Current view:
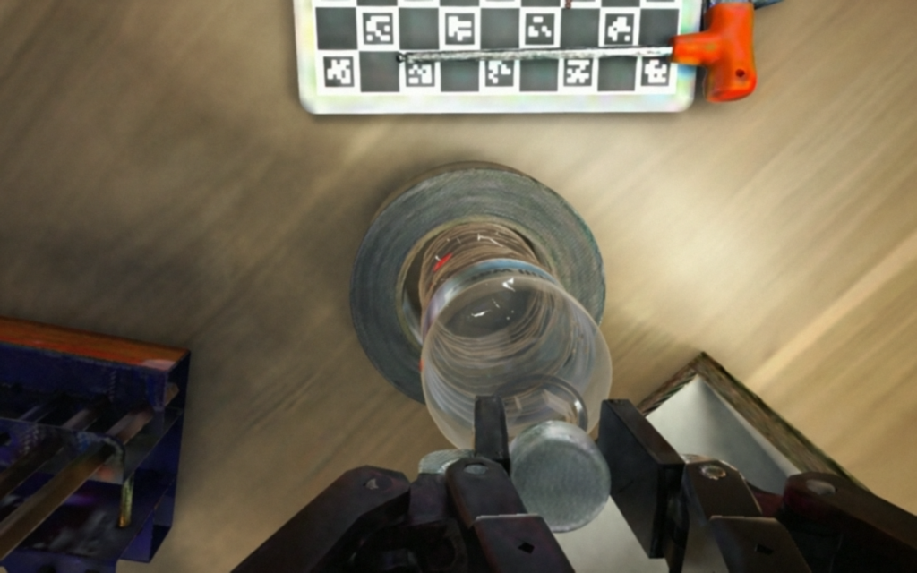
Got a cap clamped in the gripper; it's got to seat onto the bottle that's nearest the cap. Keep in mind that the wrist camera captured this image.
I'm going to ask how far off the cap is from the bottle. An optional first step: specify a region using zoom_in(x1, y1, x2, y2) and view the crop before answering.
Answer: zoom_in(450, 380, 640, 570)
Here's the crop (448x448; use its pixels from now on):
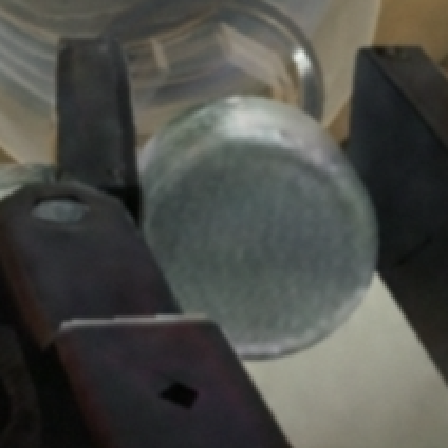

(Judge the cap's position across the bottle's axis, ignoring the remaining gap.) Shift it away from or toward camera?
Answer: Toward

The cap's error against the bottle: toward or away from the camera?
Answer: Away

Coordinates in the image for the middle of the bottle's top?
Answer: [211, 137]

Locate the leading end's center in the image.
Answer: [239, 206]

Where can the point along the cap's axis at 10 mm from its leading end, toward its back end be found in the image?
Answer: [258, 254]

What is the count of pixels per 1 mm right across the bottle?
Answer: 8.9

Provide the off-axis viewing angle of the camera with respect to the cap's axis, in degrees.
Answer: 31

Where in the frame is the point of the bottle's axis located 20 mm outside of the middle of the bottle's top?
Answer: [246, 235]

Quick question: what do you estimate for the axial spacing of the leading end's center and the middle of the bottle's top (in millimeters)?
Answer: 5

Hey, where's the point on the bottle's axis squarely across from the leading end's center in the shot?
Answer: [219, 160]

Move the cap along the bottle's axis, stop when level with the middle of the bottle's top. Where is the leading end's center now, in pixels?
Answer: [231, 182]
